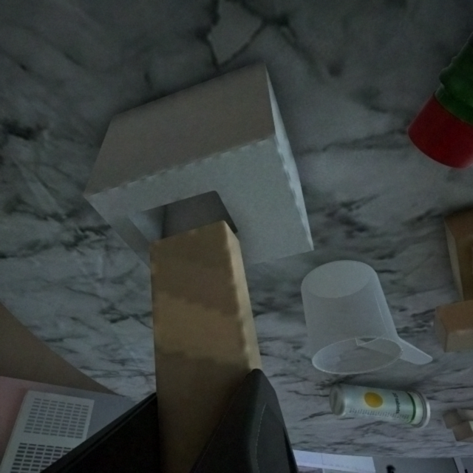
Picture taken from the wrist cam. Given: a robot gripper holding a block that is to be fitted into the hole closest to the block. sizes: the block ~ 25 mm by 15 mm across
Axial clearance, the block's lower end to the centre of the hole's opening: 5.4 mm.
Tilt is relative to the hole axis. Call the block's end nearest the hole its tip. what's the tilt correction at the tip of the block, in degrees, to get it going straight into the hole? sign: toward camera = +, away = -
-11°

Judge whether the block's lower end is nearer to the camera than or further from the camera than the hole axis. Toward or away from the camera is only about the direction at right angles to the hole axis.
further

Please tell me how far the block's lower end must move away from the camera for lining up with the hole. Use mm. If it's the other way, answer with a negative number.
-1.6

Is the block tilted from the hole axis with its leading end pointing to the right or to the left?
left

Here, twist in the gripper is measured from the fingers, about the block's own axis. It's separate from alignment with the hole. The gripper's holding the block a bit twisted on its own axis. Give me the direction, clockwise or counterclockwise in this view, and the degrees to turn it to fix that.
Counterclockwise, 2°

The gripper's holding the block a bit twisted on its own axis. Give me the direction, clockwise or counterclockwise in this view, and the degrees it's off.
Clockwise, 2°
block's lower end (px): (195, 241)
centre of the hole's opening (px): (184, 224)
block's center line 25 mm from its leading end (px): (204, 317)
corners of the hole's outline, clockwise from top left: (127, 215), (215, 189), (238, 232), (158, 253)
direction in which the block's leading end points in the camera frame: [-0.16, -0.86, 0.49]
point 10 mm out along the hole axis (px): (182, 248)
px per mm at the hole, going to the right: 3.1
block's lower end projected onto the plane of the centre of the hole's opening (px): (196, 228)
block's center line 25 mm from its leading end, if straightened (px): (190, 310)
